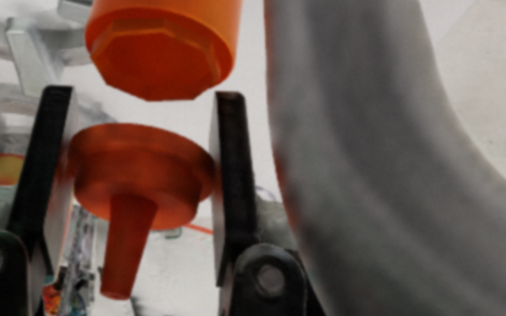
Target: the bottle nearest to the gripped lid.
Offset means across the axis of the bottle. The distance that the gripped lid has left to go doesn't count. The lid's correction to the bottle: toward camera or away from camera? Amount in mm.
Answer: Toward camera, 18 mm.
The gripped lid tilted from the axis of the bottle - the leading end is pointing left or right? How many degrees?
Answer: 1 deg left
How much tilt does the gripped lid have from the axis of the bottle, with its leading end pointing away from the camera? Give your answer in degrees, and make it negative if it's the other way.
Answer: 1
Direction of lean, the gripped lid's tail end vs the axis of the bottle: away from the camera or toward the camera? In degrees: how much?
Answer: 1 deg toward
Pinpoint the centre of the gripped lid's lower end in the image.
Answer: (141, 158)
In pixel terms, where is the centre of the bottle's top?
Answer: (153, 68)
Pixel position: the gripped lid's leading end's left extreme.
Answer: (68, 147)
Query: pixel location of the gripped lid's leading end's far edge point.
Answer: (137, 188)
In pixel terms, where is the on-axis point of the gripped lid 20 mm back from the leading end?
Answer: (130, 243)
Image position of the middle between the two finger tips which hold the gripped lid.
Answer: (142, 109)
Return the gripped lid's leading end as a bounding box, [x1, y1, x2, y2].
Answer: [69, 119, 216, 190]
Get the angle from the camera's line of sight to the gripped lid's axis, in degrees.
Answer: 64
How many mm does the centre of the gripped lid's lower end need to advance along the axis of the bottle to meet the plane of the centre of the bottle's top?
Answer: 13 mm
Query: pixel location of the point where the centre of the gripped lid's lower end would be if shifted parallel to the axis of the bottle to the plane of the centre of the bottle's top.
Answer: (149, 109)
